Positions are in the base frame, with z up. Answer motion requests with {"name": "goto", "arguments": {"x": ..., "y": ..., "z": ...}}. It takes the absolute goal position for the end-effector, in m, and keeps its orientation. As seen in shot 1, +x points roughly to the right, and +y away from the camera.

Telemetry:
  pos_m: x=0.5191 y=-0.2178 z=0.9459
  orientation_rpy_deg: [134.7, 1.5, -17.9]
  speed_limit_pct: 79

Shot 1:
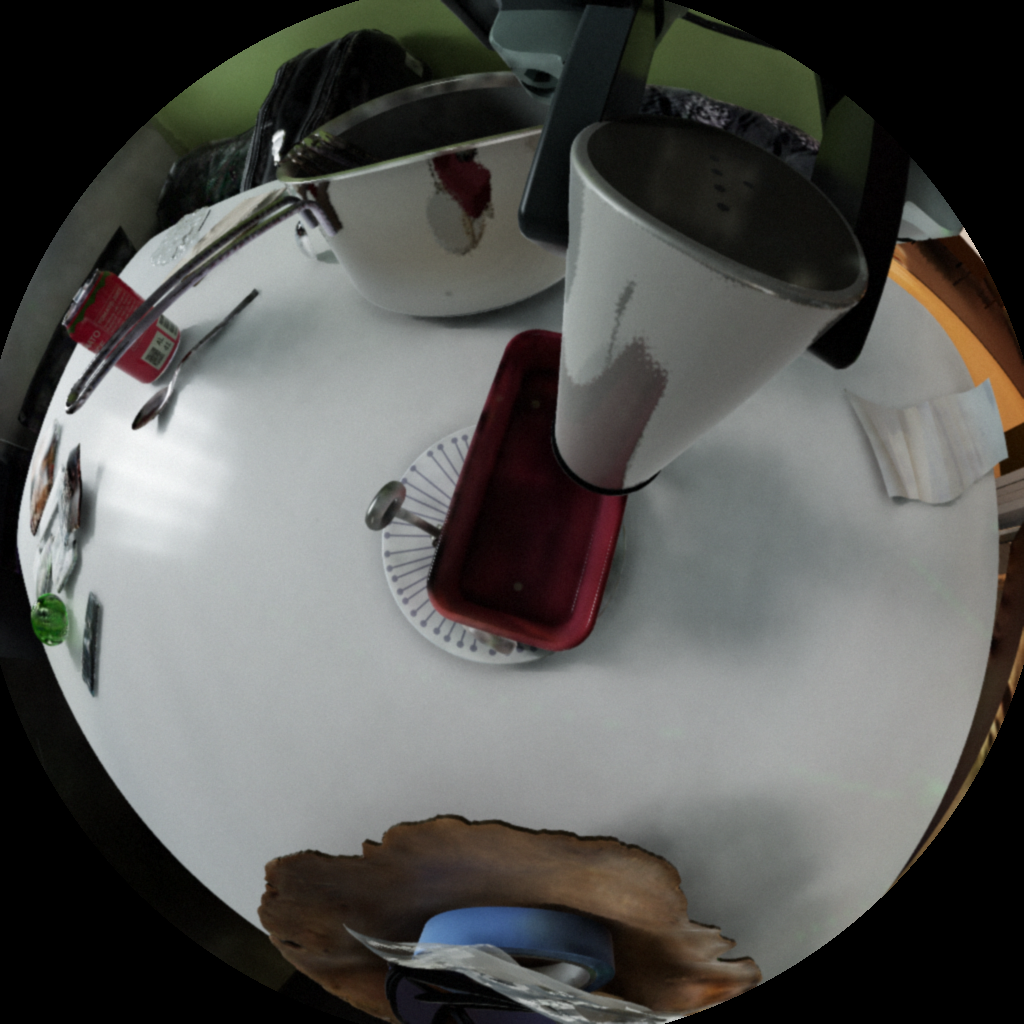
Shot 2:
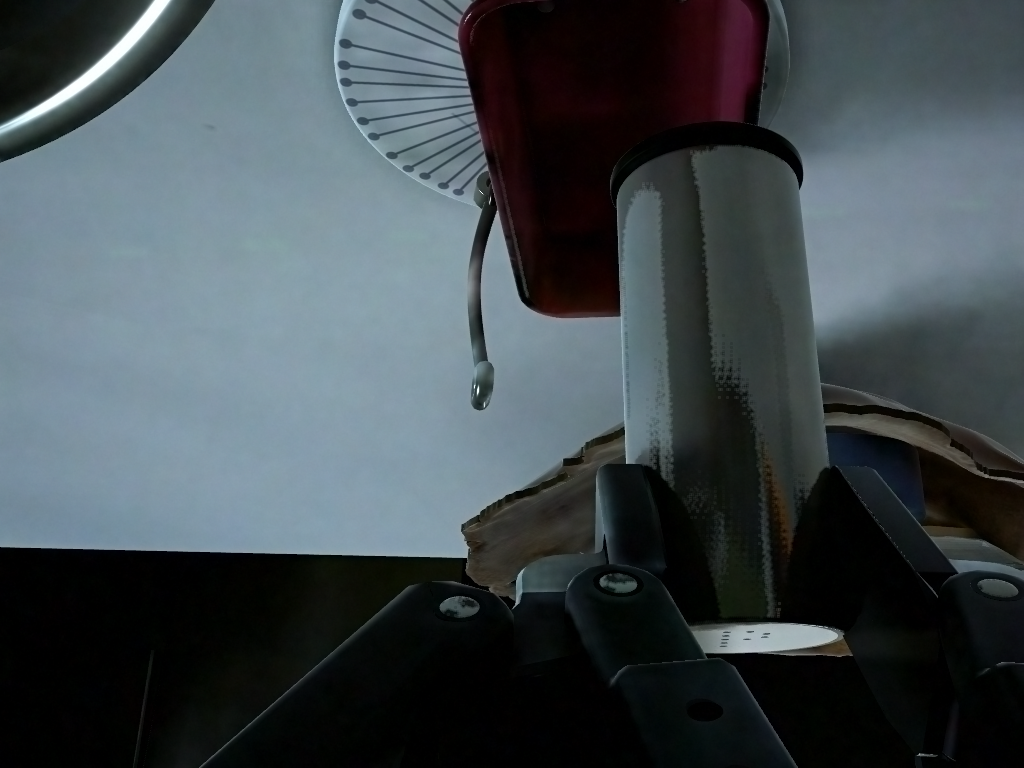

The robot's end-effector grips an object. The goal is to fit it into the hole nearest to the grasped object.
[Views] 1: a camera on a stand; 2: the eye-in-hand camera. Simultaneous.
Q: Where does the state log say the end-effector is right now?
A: x=0.5191 y=-0.2178 z=0.9459
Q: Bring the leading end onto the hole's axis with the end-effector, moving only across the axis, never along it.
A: {"name": "goto", "arguments": {"x": 0.5019, "y": -0.2263, "z": 0.9459}}
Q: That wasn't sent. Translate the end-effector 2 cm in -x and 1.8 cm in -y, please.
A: {"name": "goto", "arguments": {"x": 0.4991, "y": -0.2358, "z": 0.9459}}
